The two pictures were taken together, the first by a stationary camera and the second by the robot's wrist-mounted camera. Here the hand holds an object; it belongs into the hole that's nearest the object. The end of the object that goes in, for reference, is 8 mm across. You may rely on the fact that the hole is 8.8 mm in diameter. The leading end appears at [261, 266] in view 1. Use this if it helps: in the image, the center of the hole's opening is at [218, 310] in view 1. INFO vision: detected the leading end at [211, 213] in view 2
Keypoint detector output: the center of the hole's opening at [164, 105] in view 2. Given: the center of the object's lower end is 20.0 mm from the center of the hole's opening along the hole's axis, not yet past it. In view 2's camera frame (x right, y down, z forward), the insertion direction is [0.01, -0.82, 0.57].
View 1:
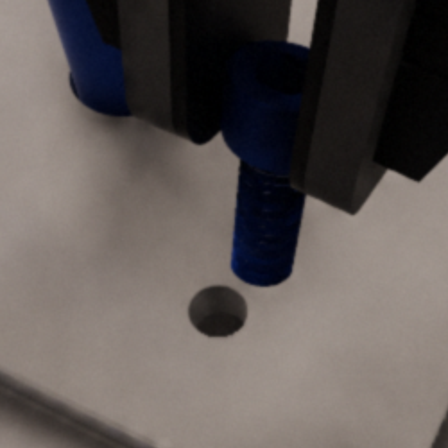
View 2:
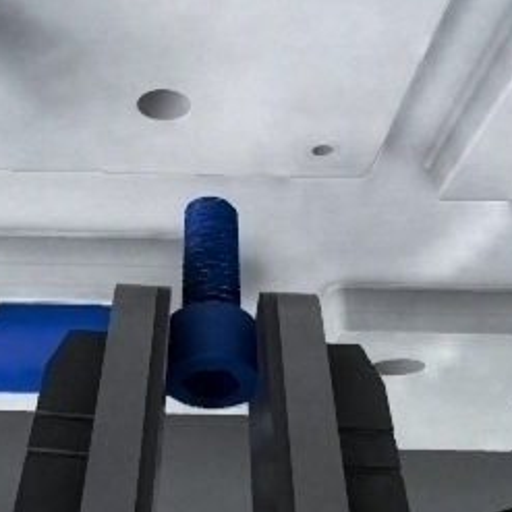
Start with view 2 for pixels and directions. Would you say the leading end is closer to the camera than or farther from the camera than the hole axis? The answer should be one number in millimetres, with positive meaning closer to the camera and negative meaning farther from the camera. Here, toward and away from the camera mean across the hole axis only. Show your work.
View 2: leading end at [211, 213], hole at [164, 105]
View 1: leading end at [261, 266], hole at [218, 310]
Let g be the gap along the axis, d the offset away from view 2's camera, and s the offset to the right in view 2
s ≈ 7.5 mm
In view 2 it looks 16.1 mm out along the axis: 0.82 g + 0.58 d - 0.02 s = 16.1
In view 1 it looks 5.3 mm out along the axis: 0.45 g - 0.74 d - 0.5 s = 5.3
Solving: g = 19.9 mm, d = -0.1 mm
So: 0.1
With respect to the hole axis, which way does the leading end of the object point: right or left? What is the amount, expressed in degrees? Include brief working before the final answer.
Leading end at [211, 213]
20 mm back along its center line: [211, 327]
If it were straight, that would be at [213, 344]
The difference has a component of 3.2 px left
At about 7.45 px/mm, that's 3.2 / 7.45 = 0.4 mm
Its back end leans asin(0.4 / 20) = 1° that way, so its leading end points right
So: Right, 1 deg
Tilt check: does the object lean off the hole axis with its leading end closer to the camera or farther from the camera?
Farther
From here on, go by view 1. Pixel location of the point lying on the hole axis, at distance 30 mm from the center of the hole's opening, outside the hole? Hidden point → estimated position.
[204, 198]
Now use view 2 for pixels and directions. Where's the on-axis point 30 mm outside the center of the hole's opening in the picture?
[160, 275]
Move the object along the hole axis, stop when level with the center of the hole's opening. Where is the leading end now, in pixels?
[209, 105]
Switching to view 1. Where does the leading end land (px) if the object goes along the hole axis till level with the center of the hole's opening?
[262, 330]
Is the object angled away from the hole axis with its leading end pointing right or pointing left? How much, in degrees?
Left, 6 deg
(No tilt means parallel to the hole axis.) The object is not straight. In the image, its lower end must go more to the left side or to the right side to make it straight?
right
